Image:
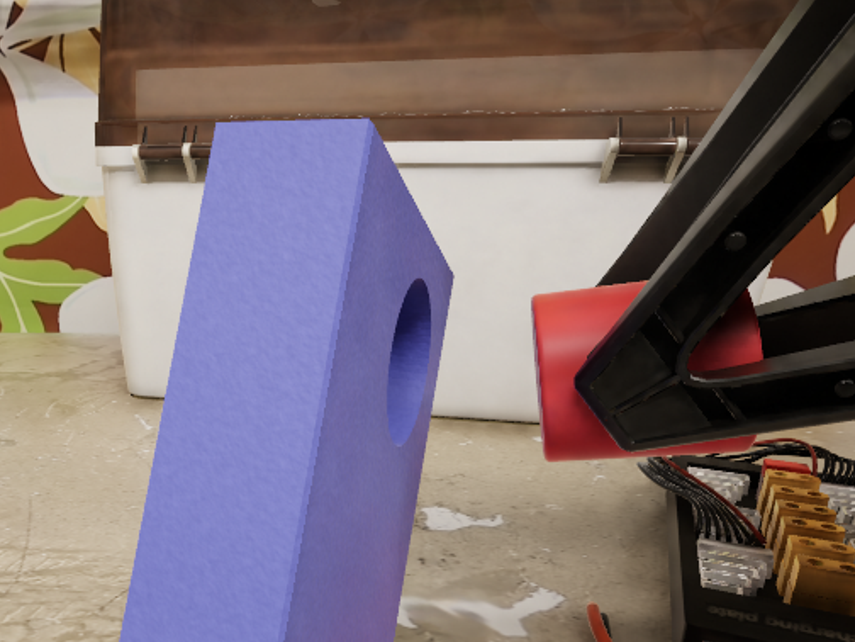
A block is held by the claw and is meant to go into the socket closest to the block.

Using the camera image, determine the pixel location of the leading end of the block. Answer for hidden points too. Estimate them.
x=537, y=378
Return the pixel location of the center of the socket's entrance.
x=410, y=363
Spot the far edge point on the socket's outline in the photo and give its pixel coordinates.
x=428, y=365
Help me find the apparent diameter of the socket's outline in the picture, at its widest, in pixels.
169 px
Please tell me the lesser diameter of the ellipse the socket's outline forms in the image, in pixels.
39 px
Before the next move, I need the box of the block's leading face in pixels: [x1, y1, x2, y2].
[530, 294, 545, 462]
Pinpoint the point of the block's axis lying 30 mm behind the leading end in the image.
x=736, y=361
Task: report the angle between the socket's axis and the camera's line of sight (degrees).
77°
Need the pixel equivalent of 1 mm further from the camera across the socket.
1.2
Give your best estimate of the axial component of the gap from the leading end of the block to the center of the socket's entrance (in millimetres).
22.5 mm
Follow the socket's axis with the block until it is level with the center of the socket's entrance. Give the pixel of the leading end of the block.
x=410, y=364
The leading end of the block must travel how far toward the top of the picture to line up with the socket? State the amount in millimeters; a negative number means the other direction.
0.3
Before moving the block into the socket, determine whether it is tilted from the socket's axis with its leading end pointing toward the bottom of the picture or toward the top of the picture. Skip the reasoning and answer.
Down
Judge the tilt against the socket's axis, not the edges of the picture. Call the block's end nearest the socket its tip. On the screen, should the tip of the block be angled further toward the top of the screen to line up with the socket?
Yes
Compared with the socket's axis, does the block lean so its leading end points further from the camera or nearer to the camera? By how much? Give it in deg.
Nearer, 6°
